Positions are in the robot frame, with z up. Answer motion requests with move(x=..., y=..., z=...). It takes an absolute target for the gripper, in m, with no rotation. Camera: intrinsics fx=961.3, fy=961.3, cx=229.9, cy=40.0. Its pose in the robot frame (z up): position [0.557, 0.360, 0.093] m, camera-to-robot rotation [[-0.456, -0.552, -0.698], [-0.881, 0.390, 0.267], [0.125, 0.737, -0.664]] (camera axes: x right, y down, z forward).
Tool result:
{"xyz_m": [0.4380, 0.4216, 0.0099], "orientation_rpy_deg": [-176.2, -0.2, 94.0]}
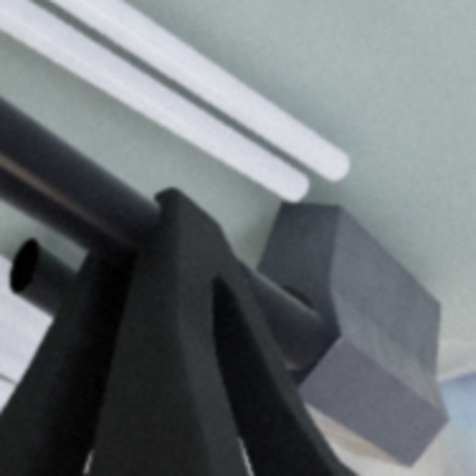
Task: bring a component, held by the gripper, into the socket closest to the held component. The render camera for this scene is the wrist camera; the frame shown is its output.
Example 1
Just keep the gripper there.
move(x=0.4380, y=0.4216, z=0.0099)
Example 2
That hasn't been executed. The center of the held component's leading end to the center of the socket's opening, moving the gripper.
move(x=0.4366, y=0.4258, z=0.0054)
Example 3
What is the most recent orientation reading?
[-176.2, -0.2, 94.0]
